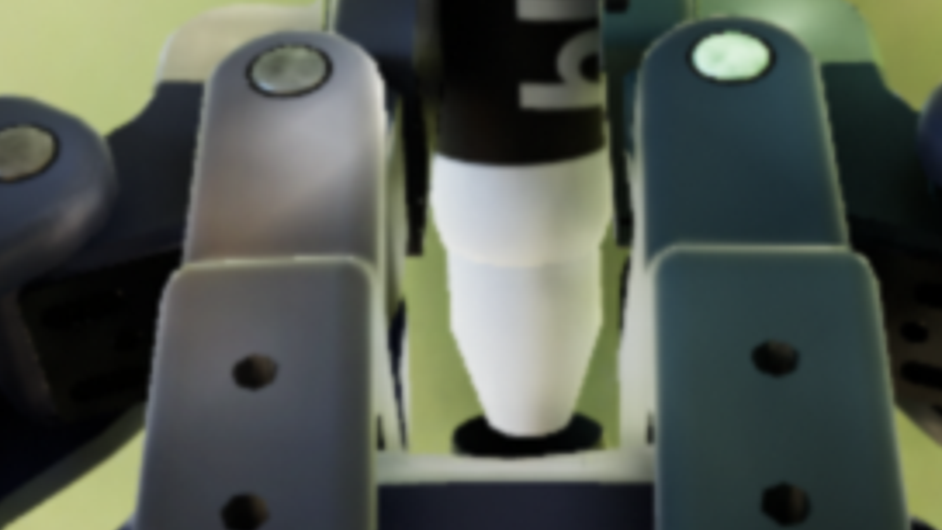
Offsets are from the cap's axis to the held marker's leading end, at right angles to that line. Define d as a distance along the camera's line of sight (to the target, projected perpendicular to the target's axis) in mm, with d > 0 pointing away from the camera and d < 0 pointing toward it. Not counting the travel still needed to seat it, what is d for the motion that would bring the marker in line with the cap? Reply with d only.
-1.6
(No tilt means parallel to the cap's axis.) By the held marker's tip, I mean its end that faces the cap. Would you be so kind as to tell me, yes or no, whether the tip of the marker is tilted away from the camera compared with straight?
Yes
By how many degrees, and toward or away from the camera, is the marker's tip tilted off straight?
5 degrees, away from the camera.
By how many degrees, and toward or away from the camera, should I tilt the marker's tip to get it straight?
5 degrees, toward the camera.
